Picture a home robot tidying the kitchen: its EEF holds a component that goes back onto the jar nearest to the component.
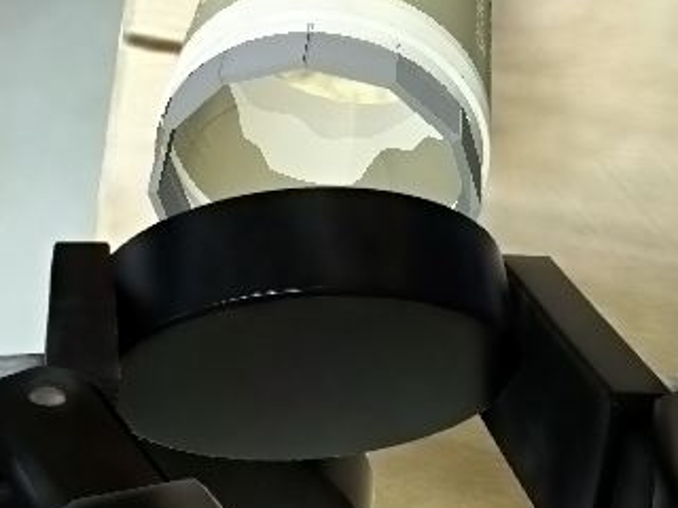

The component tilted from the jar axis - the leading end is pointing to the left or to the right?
Left

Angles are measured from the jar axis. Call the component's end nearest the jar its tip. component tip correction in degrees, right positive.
15

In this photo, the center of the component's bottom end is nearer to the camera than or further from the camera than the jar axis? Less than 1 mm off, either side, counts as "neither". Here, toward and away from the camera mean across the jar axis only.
neither

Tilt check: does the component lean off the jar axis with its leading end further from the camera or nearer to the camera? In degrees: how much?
21° nearer

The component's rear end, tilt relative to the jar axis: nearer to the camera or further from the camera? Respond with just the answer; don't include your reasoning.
Further
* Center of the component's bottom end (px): [292, 291]
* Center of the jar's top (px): [307, 201]
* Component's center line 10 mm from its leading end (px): [301, 364]
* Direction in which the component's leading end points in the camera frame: [0.01, -0.82, 0.57]
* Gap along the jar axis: 18.6 mm
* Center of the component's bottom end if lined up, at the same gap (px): [292, 287]
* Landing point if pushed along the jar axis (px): [307, 204]
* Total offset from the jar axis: 0.5 mm
